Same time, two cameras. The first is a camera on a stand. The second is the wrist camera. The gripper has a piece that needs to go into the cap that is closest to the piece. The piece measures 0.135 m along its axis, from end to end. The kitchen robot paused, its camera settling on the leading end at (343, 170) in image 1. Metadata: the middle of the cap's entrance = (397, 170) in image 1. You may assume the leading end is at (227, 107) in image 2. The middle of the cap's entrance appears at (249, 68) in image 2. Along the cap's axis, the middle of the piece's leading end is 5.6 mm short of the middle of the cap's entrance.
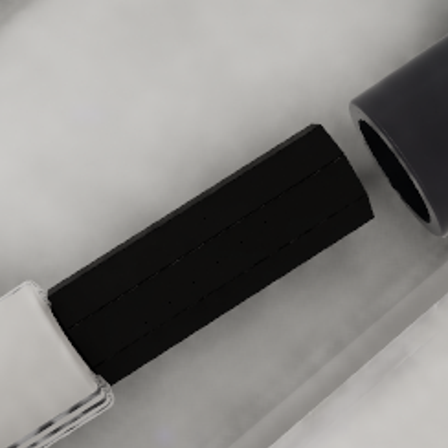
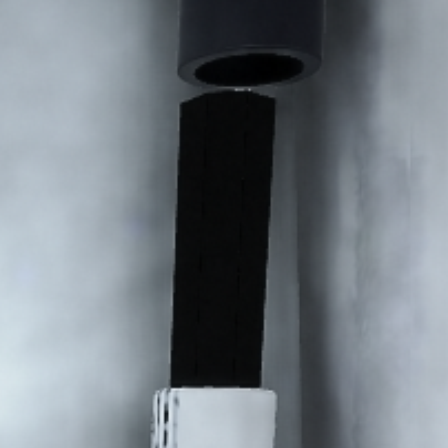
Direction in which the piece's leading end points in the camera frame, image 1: [0.83, -0.55, 0.07]
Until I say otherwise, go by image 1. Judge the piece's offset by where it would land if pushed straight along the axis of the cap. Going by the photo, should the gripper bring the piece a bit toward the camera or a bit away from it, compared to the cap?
A bit away from the camera, 1 mm.
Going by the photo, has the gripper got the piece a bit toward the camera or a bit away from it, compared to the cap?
A bit toward the camera, 1 mm.
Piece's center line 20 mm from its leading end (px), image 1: (204, 258)
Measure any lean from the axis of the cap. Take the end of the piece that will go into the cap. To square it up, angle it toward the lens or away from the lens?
Toward the lens
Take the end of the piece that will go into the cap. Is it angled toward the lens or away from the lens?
Away from the lens
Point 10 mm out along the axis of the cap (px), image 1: (330, 217)
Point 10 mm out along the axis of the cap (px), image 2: (245, 146)
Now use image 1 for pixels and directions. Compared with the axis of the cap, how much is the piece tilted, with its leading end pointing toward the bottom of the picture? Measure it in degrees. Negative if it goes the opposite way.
3
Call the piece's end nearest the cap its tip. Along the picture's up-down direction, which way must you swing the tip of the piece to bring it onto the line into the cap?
Upward
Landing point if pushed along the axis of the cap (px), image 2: (229, 63)
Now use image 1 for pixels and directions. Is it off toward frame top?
Yes
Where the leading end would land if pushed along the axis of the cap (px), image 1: (380, 144)
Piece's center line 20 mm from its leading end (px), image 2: (220, 259)
